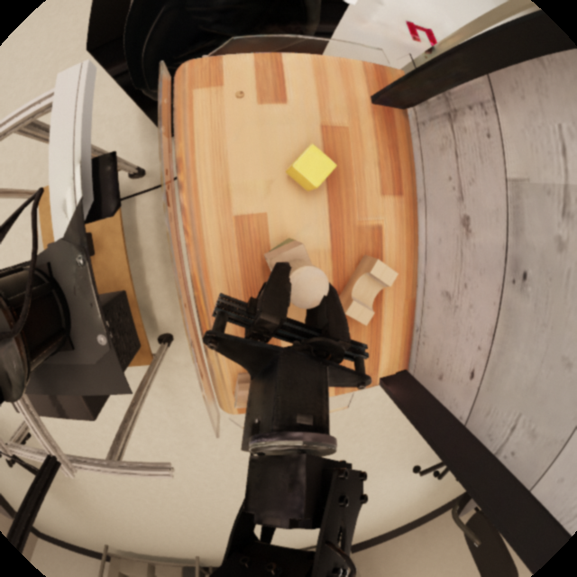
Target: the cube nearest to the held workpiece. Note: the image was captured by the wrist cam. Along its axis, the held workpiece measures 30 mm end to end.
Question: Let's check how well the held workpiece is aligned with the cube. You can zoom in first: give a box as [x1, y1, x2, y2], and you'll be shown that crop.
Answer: [240, 220, 370, 350]
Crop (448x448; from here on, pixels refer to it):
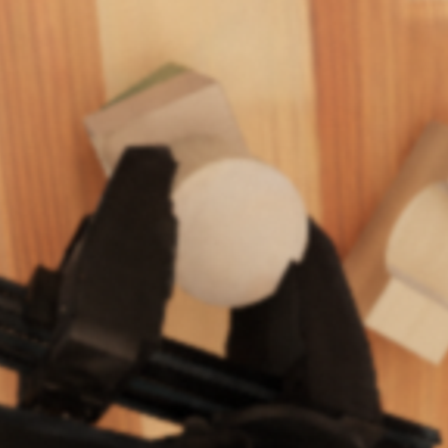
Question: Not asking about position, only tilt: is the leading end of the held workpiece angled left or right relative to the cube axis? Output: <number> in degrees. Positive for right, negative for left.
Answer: -1
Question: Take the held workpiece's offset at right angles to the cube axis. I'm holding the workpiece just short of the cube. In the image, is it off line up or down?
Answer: down
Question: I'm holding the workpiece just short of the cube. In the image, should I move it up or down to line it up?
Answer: up
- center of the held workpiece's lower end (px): (198, 198)
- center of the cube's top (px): (186, 172)
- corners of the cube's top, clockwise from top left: (94, 137), (221, 79), (272, 205), (151, 262)
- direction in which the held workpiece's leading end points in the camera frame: [-0.19, -0.26, 0.95]
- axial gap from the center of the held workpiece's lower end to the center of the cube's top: 1.2 mm
